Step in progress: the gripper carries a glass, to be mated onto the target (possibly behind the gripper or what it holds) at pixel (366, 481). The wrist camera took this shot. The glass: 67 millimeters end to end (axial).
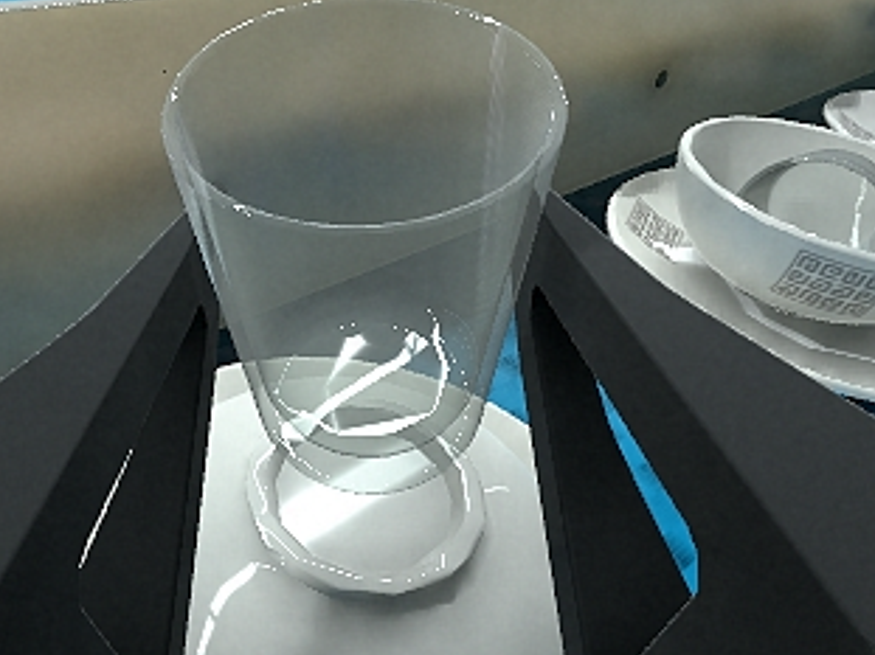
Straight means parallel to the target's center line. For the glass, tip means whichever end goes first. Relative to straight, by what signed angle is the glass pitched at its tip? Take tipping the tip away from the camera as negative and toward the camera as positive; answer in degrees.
-13°
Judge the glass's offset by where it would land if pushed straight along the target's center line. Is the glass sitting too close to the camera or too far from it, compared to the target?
Too far
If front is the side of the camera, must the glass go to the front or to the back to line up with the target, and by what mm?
To the front, 6 mm.
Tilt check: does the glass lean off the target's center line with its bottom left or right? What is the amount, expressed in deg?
7 degrees right
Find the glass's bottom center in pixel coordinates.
[369, 397]
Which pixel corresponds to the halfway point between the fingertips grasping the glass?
[363, 224]
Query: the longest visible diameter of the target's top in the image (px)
244
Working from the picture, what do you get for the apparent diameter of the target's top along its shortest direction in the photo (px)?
195
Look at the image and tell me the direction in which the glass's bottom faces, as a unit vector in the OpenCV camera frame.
[0.06, 0.68, 0.73]
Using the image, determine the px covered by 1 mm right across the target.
5.3
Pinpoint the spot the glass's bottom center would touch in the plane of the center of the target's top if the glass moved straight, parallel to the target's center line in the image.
[358, 454]
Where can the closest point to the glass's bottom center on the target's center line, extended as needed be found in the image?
[378, 424]
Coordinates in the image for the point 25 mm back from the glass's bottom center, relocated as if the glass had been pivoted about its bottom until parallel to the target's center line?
[390, 291]
